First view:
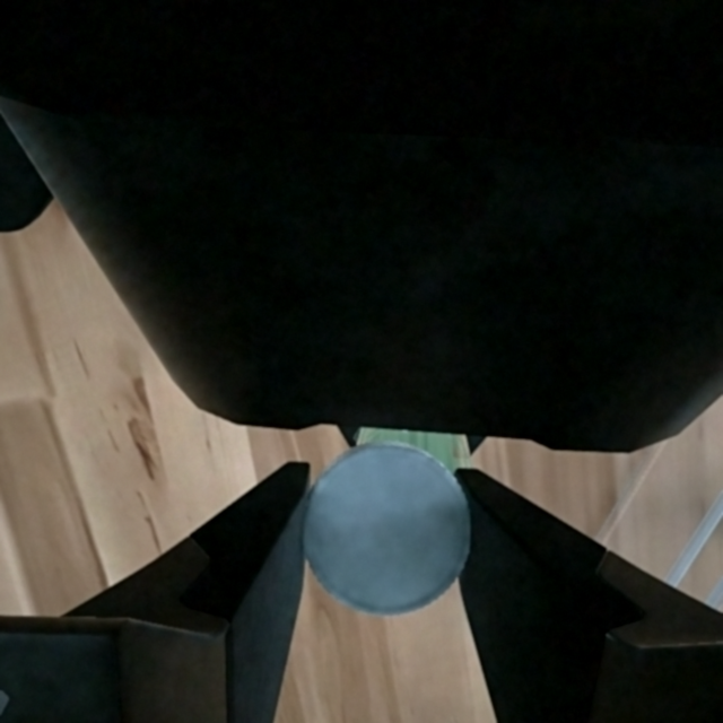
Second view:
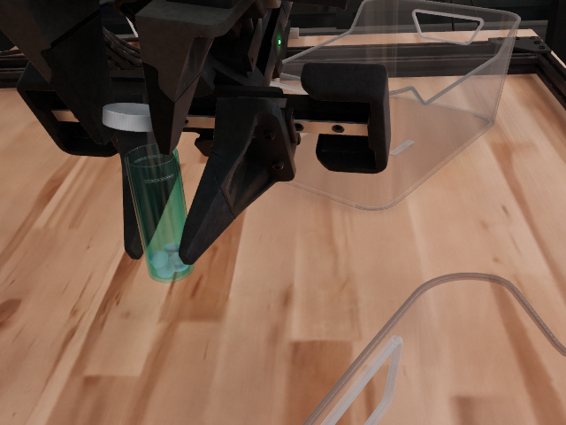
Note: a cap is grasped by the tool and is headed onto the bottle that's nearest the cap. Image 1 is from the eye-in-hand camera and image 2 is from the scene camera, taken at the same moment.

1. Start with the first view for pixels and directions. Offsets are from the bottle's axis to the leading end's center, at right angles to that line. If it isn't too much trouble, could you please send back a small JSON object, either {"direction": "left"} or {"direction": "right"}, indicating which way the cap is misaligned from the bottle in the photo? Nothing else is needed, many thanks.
{"direction": "left"}
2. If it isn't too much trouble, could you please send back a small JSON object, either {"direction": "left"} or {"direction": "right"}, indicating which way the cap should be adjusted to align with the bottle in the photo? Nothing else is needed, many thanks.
{"direction": "right"}
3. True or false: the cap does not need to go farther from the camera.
True
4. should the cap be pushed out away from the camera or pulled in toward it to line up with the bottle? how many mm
pulled in toward the camera, 1 mm
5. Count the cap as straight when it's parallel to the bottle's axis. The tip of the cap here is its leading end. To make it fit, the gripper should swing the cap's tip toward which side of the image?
Right
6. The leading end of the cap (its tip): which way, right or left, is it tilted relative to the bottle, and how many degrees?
Left, 6°
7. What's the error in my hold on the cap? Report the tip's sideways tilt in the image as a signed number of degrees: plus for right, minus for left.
-6°
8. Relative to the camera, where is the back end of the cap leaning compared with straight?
Toward the camera
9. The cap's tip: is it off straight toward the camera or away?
Away, by 14°.
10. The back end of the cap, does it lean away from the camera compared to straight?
No
